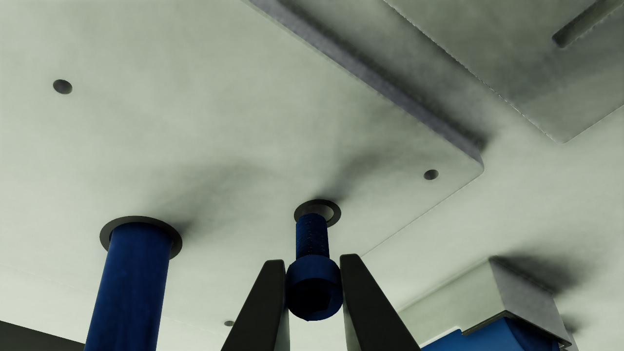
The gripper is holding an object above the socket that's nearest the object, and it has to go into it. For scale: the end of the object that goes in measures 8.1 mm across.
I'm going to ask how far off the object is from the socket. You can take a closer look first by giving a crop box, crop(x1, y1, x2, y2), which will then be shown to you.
crop(210, 140, 390, 320)
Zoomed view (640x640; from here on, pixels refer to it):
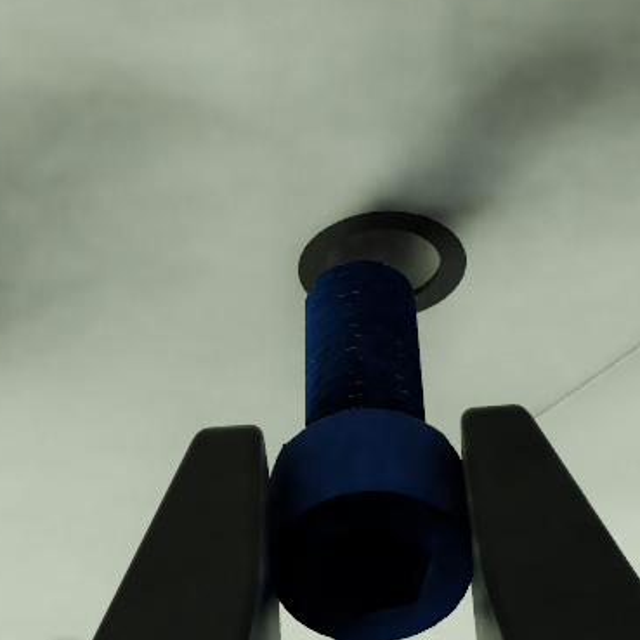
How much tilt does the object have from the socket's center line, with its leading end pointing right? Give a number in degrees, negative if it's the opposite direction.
1
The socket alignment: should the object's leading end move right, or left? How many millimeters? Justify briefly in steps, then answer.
Leading end at x=360, y=301, socket at x=382, y=267
Gap along the axis ≈ 4.8 mm
Pushed straight in, it lands at x=356, y=251
Its miss has a component of 24.3 px left
Scale that way ≈ 13.29 px/mm
Offset = 24.3 / 13.29 = 1.8 mm
=> 1.8 mm right
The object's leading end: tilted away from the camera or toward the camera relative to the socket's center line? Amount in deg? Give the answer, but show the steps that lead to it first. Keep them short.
If it were straight, the object would be seen about 51° from end-on
It's seen about 35° from end-on
Its tail end leans 51 - 35 = 16° toward the camera, so its leading end points away from the camera
=> 16° away
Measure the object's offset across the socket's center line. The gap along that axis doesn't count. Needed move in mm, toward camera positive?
-2.1 mm
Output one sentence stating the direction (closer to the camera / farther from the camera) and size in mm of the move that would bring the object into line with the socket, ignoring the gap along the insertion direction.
Move it 2.1 mm farther from the camera.
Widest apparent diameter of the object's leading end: 111 px
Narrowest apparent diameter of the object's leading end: 90 px
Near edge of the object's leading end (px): x=356, y=255
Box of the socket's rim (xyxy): [324, 229, 439, 304]
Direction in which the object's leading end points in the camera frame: [-0.03, -0.50, 0.87]
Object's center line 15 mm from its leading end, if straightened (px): x=372, y=473
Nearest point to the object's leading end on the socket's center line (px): x=386, y=317
